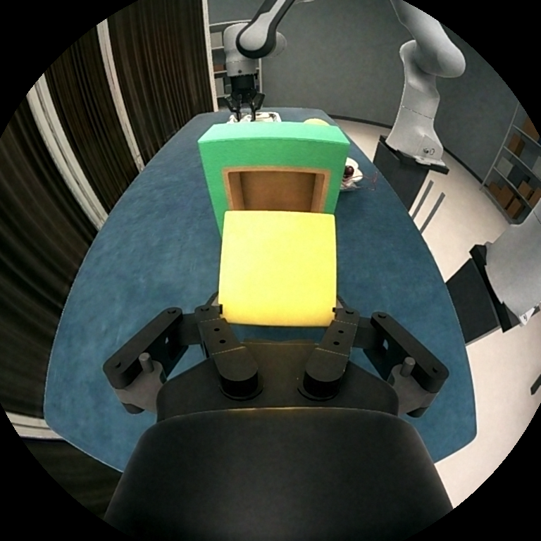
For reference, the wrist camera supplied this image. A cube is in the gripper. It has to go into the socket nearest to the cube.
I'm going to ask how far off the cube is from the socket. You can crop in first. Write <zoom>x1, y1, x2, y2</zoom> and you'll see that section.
<zoom>130, 120, 380, 370</zoom>
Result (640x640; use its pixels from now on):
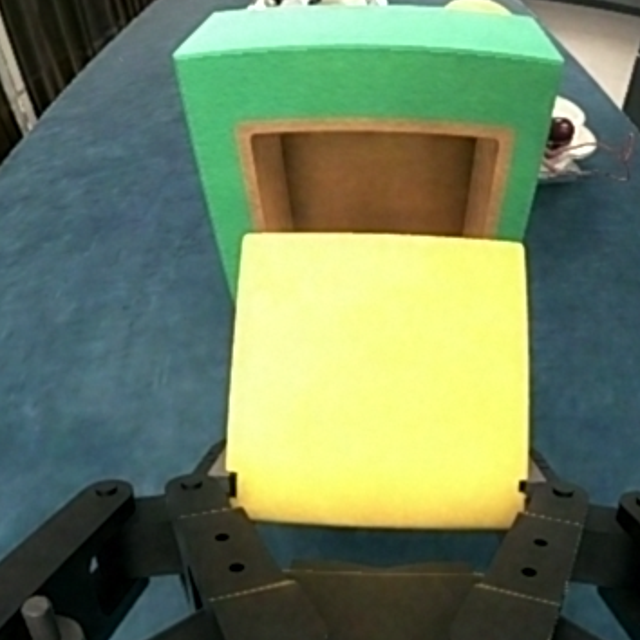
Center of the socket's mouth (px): (373, 229)
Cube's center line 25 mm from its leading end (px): (378, 362)
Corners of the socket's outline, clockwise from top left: (248, 132), (501, 138), (468, 309), (278, 302)
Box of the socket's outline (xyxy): [248, 132, 501, 309]
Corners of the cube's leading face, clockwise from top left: (242, 230), (525, 240), (470, 320), (283, 313)
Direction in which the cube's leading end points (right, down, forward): [0.03, -0.99, 0.16]
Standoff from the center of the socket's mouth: 18.8 mm
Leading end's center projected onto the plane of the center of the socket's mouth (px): (382, 243)
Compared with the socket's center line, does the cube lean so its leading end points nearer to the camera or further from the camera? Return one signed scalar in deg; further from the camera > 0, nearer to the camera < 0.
-25
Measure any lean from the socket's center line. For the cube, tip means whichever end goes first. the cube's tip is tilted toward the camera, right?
yes
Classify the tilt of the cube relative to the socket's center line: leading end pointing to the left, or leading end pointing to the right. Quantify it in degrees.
1° left
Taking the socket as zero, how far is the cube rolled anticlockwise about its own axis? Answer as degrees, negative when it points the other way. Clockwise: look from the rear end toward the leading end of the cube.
-1
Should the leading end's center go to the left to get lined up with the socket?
Yes
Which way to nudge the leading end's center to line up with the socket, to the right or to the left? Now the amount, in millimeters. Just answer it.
3.0 mm left
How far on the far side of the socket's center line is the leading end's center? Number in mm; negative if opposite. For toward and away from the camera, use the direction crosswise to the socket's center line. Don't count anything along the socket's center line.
5.9
